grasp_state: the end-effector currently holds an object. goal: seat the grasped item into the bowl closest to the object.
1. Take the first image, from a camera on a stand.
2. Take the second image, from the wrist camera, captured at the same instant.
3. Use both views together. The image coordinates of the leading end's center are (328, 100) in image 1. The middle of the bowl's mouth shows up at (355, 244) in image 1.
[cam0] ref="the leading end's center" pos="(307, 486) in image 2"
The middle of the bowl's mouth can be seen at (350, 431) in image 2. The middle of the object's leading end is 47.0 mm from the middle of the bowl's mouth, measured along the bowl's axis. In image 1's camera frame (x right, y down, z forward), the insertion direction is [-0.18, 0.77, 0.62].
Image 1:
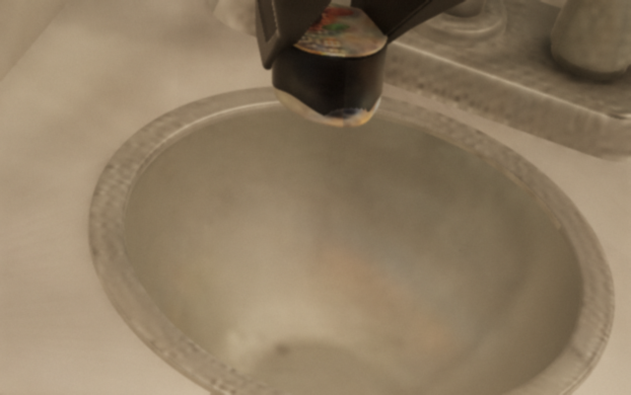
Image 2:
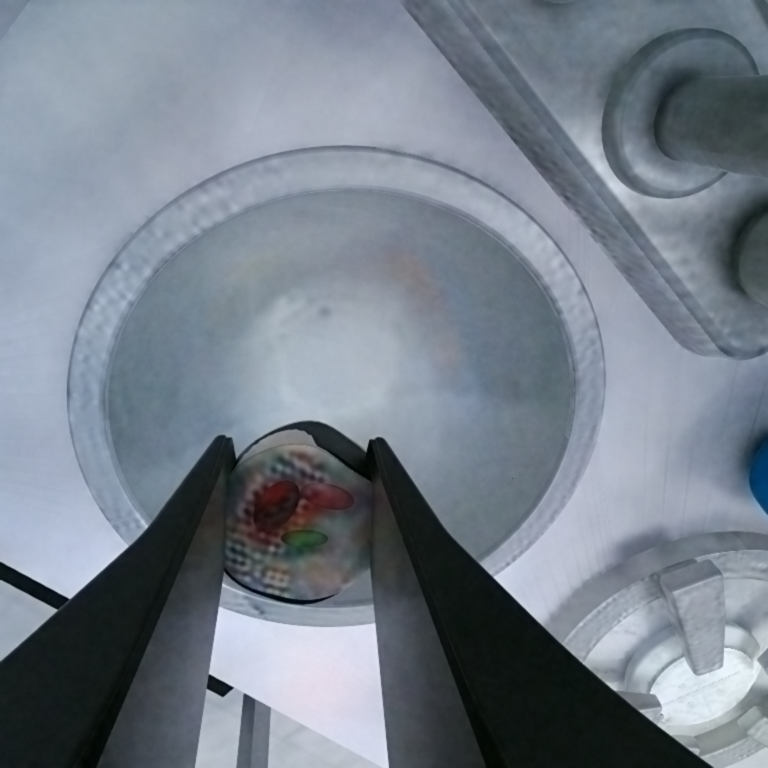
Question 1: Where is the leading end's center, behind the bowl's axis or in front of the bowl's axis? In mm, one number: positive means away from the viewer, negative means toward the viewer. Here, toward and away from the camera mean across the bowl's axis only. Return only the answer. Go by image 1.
+3.5

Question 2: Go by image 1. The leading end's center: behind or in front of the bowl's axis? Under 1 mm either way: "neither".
behind

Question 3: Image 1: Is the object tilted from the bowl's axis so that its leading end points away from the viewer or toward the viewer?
toward

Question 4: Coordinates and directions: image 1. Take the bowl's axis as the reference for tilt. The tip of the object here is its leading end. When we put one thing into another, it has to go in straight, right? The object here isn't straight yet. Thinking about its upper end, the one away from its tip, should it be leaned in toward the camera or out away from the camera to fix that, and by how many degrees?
In toward the camera, 6 degrees.

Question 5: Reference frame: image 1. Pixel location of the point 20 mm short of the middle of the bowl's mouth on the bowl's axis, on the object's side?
(368, 193)

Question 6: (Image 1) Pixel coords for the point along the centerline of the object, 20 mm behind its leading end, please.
(338, 39)

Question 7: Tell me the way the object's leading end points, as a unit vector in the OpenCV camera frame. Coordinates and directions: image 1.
[-0.14, 0.84, 0.53]

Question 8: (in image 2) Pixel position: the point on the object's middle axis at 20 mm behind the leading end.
(308, 535)

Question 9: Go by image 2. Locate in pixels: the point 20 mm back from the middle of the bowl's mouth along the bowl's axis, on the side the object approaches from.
(355, 467)

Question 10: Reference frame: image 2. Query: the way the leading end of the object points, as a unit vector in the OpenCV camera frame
[-0.13, -0.31, 0.94]

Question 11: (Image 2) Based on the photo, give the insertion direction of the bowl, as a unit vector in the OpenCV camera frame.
[-0.12, -0.42, 0.90]

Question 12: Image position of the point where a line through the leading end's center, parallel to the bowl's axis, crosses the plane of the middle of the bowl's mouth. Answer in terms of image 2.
(306, 394)

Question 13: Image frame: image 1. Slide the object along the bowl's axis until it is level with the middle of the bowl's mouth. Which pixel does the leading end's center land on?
(300, 223)
